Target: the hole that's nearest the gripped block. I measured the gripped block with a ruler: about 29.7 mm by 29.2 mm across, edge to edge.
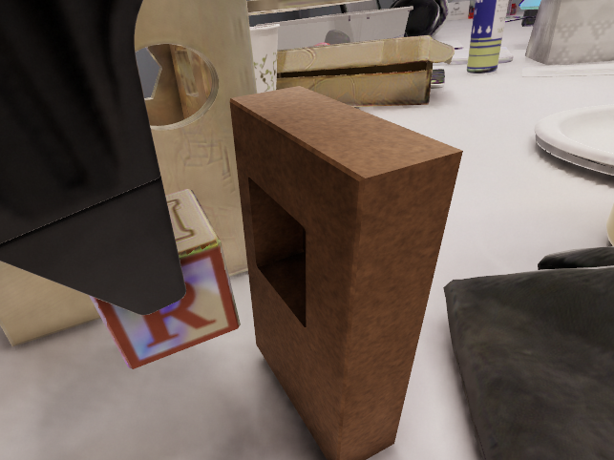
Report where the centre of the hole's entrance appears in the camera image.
(276, 250)
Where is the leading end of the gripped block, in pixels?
(216, 256)
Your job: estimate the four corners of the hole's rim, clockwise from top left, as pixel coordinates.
(247, 176), (305, 228), (306, 329), (256, 265)
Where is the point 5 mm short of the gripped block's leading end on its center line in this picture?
(198, 262)
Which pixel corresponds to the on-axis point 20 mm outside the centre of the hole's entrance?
(208, 273)
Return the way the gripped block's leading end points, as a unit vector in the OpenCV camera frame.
[0.92, -0.32, 0.23]
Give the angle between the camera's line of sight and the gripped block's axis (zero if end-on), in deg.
84°
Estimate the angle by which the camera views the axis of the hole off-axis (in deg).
70°
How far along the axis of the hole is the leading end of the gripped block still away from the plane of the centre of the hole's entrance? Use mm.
16 mm
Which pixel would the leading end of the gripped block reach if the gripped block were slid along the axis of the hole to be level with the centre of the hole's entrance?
(269, 239)
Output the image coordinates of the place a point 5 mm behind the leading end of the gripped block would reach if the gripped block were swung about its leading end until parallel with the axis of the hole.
(198, 261)
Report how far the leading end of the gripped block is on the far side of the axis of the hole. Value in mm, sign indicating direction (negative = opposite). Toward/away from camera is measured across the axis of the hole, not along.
2
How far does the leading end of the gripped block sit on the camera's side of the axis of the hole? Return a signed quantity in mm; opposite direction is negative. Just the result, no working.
-2
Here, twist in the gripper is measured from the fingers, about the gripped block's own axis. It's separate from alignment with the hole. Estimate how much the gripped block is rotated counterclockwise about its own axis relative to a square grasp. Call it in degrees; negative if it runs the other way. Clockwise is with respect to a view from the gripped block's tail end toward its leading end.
0
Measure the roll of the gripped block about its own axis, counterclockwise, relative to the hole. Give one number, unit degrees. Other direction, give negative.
0
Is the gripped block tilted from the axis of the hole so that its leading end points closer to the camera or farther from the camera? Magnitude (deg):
closer, 6°
